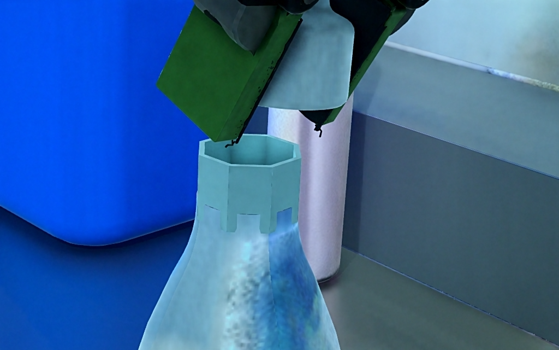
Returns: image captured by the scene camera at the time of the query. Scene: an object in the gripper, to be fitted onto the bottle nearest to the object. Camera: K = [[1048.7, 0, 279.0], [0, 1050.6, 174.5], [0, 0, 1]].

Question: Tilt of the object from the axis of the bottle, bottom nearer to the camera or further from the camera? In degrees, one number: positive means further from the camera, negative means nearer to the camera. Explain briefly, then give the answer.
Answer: Bottom at [278, 96]
10 mm back along its center line: [282, 57]
If it were straight, that would be at [280, 57]
The difference has a component of 0.9 px further from the camera
At about 0.97 px/mm, that's 0.9 / 0.97 = 0.9 mm
Its upper end leans asin(0.9 / 10) = 5° that way, so its bottom points nearer to the camera
Final answer: -5
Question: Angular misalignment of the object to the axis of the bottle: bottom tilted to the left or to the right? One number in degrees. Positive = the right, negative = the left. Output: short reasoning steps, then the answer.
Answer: Bottom at [278, 96]
10 mm back along its center line: [282, 57]
If it were straight, that would be at [280, 57]
The difference has a component of 2.1 px to the right
At about 4.01 px/mm, that's 2.1 / 4.01 = 0.5 mm
Its upper end leans asin(0.5 / 10) = 3° that way, so its bottom points to the left
Final answer: -3
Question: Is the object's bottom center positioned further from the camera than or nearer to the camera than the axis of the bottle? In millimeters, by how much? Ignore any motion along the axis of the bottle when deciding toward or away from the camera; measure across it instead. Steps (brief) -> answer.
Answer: Bottom at [278, 96], bottle at [249, 149]
Gap along the axis ≈ 18.8 mm
Pushed straight on, it lands at [274, 166]
Its miss has a component of 16.1 px nearer to the camera
Scale that way ≈ 1.26 px/mm
Offset = 16.1 / 1.26 = 12.8 mm
Final answer: Nearer, 12.8 mm
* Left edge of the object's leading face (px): [210, 89]
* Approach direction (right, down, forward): [-0.05, 0.94, 0.35]
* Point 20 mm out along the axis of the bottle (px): [253, 77]
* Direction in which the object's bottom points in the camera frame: [-0.10, 0.96, 0.26]
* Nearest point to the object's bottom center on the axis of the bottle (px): [253, 81]
